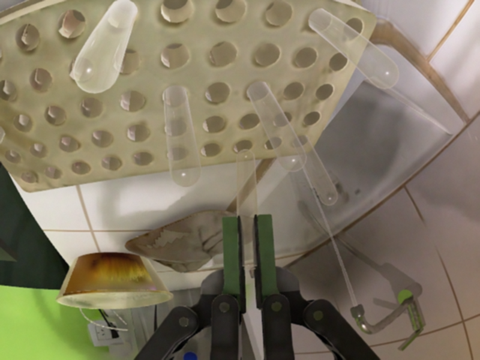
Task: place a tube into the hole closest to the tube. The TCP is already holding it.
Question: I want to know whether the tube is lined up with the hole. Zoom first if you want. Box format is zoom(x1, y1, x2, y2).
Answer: zoom(200, 110, 300, 210)
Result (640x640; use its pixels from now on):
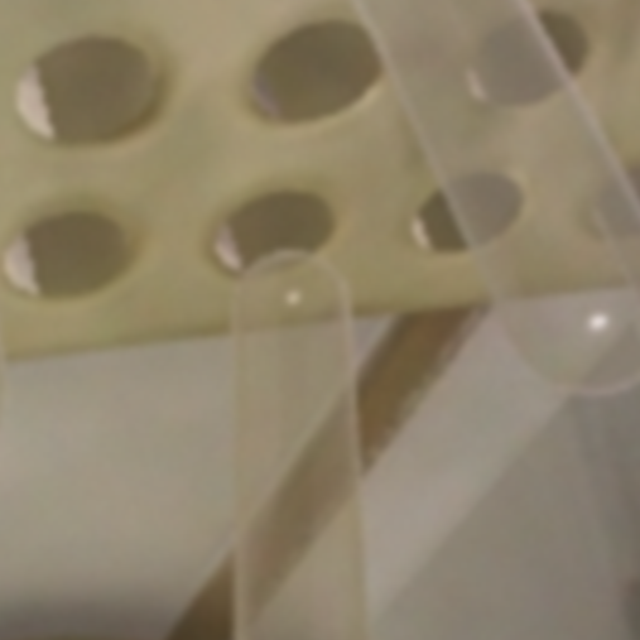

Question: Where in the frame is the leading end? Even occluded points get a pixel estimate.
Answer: [289, 263]

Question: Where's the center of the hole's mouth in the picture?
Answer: [276, 232]

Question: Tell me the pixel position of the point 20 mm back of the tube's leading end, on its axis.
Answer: [295, 435]

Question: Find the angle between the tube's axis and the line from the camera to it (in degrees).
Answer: 52

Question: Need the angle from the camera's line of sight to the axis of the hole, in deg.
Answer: 51

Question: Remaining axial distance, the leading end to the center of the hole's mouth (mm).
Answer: 4.0 mm

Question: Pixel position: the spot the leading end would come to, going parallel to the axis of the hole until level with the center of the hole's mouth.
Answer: [279, 233]

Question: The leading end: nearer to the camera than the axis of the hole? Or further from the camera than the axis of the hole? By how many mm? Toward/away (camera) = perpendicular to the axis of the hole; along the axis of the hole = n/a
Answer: 0.3 mm further

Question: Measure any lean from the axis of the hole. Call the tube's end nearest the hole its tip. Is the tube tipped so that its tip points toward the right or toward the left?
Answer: Its tip points toward the right.

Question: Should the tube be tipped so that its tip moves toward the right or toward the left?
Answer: Its tip should move toward the left.
